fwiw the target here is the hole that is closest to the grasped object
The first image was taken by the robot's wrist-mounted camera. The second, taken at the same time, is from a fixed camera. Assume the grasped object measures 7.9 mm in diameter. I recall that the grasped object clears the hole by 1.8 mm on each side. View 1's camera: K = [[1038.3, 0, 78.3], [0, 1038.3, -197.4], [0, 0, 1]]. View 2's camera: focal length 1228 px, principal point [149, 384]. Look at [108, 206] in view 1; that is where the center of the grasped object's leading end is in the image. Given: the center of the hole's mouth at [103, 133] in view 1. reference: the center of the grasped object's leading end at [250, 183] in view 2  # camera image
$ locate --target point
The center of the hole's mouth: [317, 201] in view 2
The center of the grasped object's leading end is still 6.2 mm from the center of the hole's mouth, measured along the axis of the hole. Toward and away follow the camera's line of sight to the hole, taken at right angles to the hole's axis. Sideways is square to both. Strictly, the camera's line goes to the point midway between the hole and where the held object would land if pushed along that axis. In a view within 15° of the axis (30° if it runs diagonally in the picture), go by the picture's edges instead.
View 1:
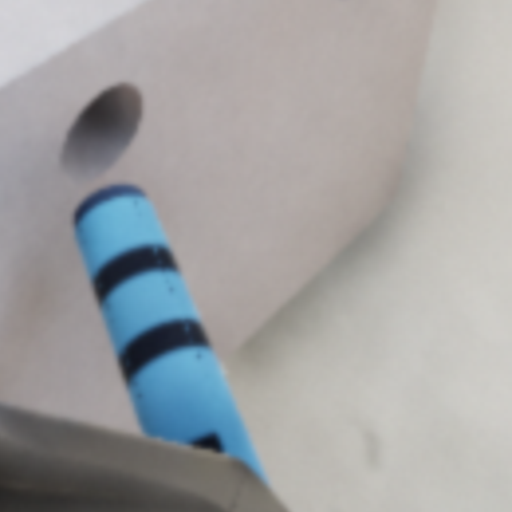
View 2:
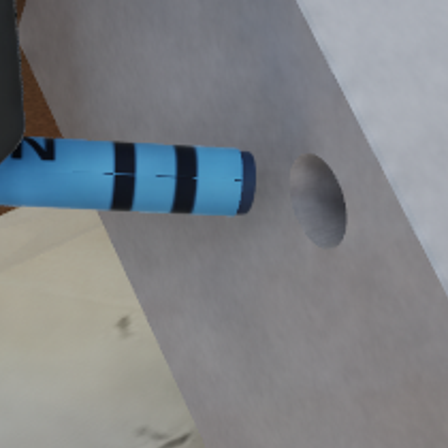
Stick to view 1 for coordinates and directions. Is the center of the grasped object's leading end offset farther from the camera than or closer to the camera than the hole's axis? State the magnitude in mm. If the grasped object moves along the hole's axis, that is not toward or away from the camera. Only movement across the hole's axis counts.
Closer, 1.7 mm
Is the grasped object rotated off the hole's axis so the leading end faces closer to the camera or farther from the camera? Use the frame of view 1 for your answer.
Farther
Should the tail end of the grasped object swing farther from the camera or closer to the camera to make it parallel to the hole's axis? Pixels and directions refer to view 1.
Farther
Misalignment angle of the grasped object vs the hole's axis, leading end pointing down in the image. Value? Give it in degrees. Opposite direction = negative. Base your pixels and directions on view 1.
-24
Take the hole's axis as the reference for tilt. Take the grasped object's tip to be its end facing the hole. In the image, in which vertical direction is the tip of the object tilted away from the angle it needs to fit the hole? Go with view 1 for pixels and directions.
Up
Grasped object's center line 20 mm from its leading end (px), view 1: [188, 418]
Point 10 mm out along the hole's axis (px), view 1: [174, 192]
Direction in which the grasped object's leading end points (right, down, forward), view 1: [-0.30, -0.55, 0.78]
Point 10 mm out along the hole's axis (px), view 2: [244, 225]
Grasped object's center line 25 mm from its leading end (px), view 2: [35, 172]
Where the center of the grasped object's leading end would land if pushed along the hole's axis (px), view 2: [294, 169]
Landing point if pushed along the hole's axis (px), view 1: [65, 168]
